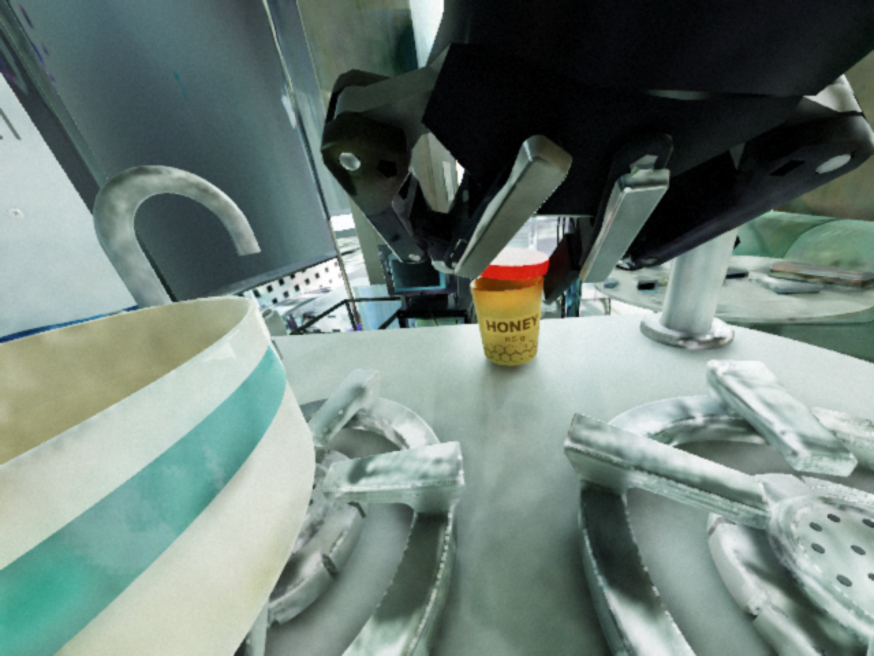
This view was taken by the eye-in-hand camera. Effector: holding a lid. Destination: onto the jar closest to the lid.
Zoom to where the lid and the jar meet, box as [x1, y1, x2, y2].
[430, 210, 570, 350]
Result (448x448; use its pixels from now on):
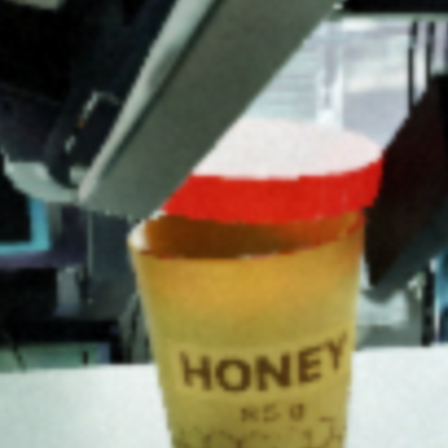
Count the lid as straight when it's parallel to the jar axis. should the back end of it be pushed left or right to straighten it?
left
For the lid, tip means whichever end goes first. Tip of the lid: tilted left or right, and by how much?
Left by 8°
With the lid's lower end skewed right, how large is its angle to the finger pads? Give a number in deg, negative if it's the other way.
1
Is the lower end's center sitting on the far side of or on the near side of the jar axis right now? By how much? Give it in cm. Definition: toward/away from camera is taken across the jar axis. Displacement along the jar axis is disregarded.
Can't tell exactly from this view: somewhere between 1.1 cm to the near side and 0.2 cm to the far side. I'd look again from closer, or from another side.
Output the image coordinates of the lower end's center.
(241, 184)
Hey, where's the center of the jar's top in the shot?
(242, 222)
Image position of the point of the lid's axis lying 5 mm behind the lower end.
(243, 158)
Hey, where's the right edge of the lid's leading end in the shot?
(378, 188)
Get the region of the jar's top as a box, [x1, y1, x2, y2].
[127, 191, 366, 260]
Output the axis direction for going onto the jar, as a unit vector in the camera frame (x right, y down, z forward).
[0.16, 0.90, 0.41]
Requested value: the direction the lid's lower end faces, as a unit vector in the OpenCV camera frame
[0.02, 0.89, 0.46]
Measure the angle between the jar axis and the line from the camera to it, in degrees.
74
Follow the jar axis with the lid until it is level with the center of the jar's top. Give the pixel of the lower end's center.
(243, 222)
